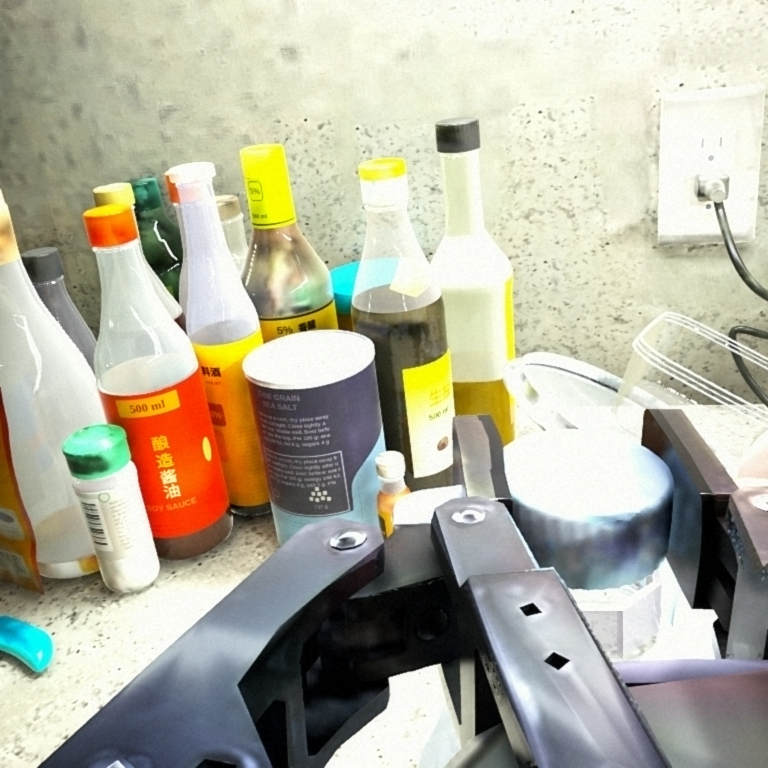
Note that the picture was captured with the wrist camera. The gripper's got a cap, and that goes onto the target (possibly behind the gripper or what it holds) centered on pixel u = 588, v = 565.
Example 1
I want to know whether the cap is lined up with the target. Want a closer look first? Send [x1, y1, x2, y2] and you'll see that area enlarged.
[400, 460, 690, 750]
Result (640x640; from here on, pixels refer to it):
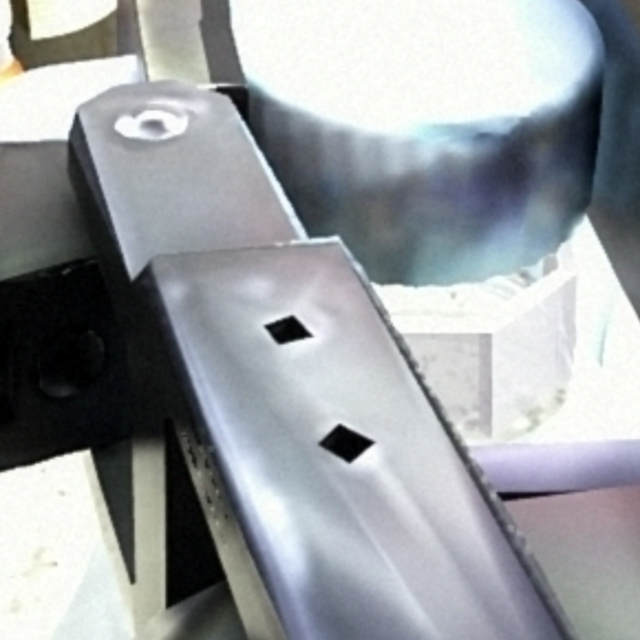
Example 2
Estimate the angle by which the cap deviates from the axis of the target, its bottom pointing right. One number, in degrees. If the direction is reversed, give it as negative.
-4
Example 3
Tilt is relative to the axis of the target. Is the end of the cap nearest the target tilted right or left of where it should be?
left
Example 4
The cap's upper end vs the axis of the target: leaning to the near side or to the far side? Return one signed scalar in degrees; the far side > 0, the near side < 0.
1
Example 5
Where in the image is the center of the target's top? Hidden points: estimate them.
[416, 231]
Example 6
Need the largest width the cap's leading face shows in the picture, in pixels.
399 px
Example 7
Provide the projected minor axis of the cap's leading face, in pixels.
222 px
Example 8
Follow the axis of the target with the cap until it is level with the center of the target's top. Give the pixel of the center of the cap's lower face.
[389, 232]
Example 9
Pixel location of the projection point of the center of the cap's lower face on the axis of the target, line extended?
[415, 167]
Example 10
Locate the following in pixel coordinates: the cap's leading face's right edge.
[590, 184]
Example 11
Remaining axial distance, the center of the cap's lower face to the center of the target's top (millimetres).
6.7 mm
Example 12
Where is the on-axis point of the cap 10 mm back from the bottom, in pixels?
[395, 65]
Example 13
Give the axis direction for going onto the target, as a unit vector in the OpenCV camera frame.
[0.11, 0.90, 0.42]
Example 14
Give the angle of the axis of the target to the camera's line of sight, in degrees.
53°
